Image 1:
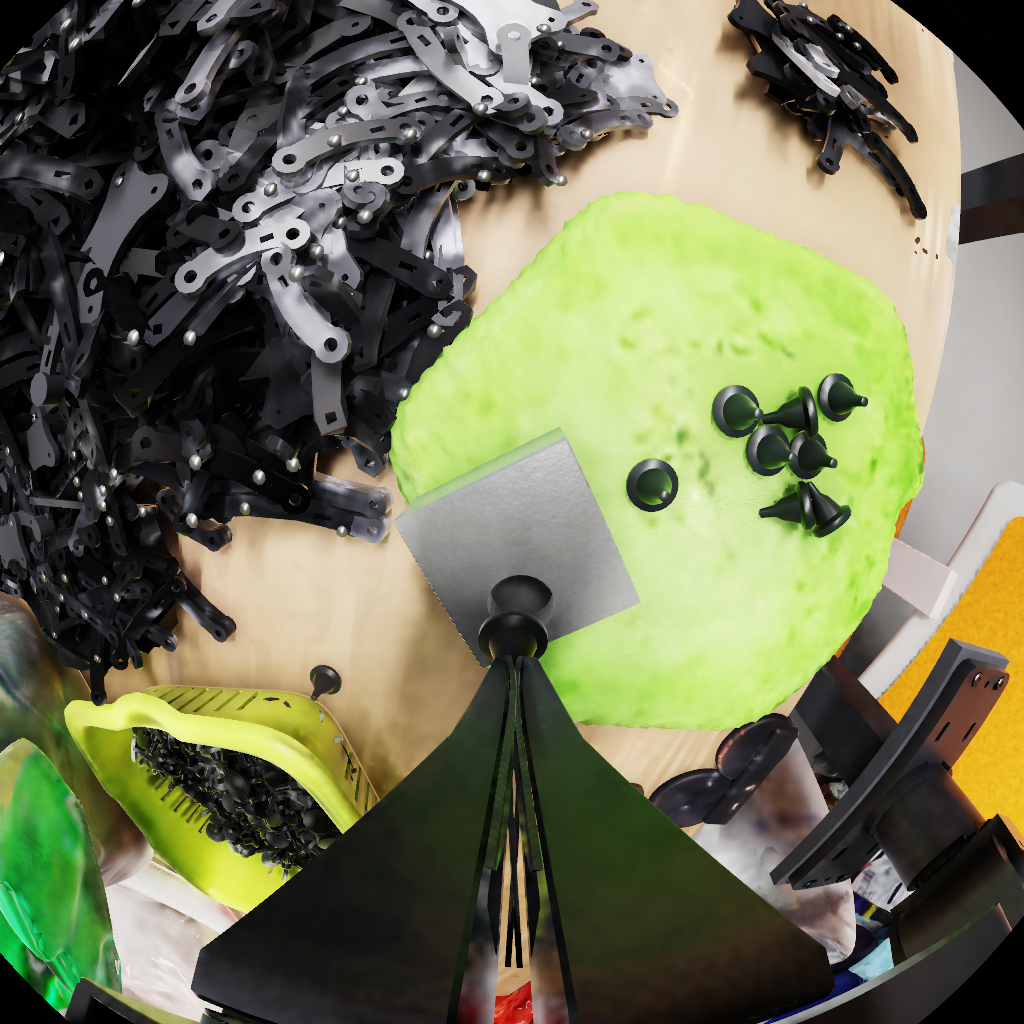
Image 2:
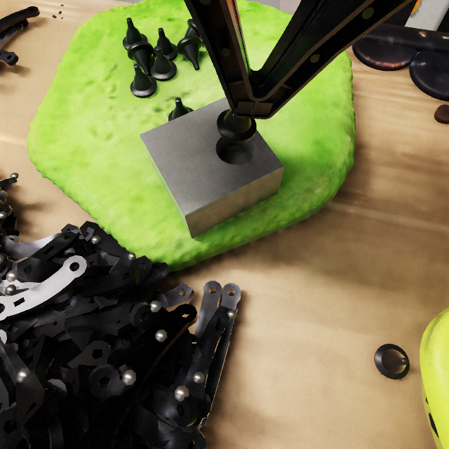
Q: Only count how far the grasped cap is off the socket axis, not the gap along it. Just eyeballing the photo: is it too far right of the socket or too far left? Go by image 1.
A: It's too far left.
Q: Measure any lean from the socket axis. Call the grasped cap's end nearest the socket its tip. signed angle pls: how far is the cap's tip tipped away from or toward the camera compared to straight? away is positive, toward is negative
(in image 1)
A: -9.3°
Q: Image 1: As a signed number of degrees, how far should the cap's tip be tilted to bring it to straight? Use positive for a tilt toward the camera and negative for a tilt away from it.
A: -9.3°
